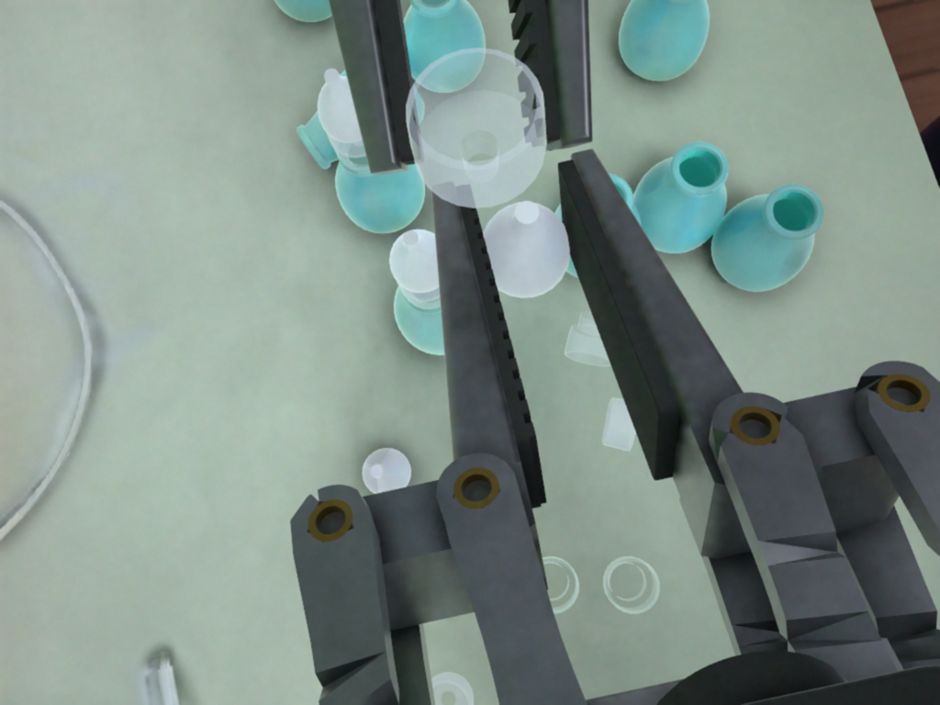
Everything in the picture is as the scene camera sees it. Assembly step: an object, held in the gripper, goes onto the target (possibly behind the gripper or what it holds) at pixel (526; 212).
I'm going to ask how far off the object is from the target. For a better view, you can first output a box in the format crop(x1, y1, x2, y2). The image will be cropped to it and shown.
crop(390, 60, 560, 230)
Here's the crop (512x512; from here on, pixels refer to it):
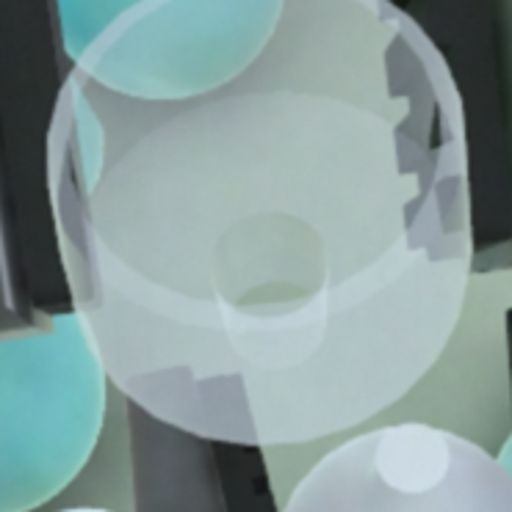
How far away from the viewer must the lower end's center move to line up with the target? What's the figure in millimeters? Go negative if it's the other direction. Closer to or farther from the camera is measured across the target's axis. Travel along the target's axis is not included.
+0.4
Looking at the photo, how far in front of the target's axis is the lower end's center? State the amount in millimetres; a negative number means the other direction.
+0.4
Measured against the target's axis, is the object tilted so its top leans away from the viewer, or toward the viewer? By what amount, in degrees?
5° away
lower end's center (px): (276, 325)
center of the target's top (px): (412, 457)
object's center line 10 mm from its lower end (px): (264, 222)
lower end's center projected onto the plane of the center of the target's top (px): (290, 468)
